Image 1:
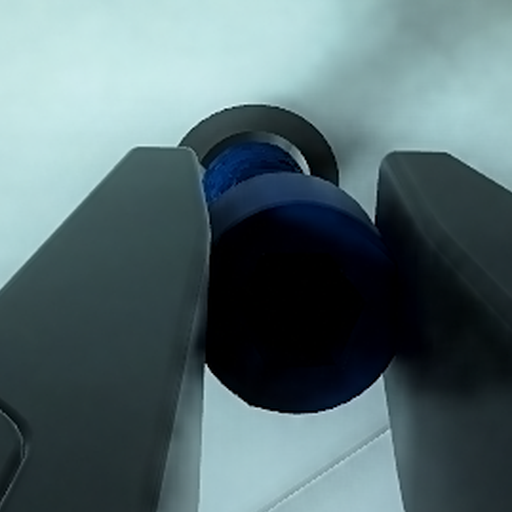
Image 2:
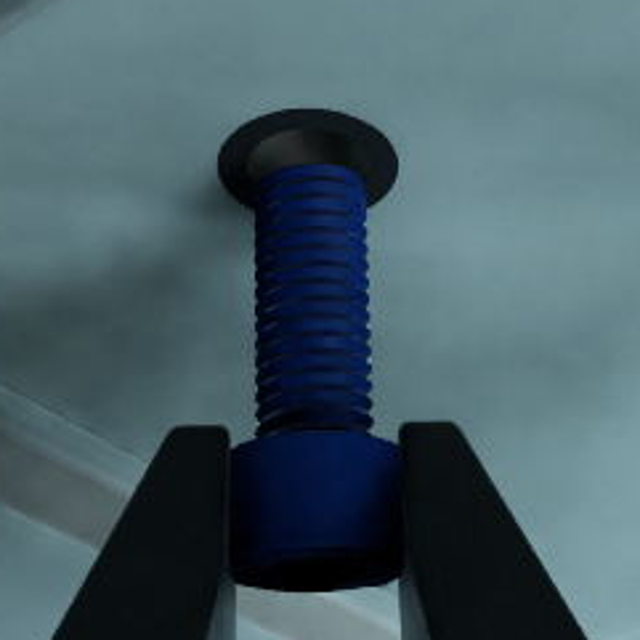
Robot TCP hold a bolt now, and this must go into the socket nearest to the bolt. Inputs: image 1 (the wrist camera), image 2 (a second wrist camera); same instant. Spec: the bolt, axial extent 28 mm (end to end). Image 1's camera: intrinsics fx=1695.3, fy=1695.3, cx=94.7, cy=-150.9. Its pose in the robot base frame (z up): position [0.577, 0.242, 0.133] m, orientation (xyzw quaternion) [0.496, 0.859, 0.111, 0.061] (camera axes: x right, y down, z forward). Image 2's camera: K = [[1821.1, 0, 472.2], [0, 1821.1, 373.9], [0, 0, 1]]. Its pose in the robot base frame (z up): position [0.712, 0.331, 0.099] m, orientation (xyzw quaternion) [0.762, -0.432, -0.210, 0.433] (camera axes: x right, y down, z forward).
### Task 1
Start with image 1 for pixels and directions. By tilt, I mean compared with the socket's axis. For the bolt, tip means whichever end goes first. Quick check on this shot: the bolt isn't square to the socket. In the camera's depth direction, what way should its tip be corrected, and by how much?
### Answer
Toward the camera, 12°
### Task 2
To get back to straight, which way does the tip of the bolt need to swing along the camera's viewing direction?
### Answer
Toward the camera
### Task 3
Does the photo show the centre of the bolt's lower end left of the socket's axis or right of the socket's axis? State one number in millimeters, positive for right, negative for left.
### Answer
-0.1
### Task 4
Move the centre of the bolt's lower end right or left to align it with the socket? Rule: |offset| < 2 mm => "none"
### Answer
none
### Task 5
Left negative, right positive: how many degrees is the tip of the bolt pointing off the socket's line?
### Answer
-2°
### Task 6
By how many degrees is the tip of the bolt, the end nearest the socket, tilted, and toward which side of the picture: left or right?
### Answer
2° to the left
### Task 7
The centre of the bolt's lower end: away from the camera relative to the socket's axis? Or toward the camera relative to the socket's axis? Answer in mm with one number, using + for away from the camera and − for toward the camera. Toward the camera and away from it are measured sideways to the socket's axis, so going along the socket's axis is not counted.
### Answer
-0.2
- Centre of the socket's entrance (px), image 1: [252, 185]
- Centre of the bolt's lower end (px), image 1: [253, 193]
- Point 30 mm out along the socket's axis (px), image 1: [301, 411]
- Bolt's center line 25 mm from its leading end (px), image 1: [292, 292]
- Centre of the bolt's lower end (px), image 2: [310, 188]
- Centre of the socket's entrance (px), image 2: [308, 168]
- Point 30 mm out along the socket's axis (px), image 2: [310, 536]
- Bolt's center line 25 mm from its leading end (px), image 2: [316, 523]
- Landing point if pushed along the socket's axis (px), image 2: [310, 169]
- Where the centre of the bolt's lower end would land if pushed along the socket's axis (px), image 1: [251, 183]
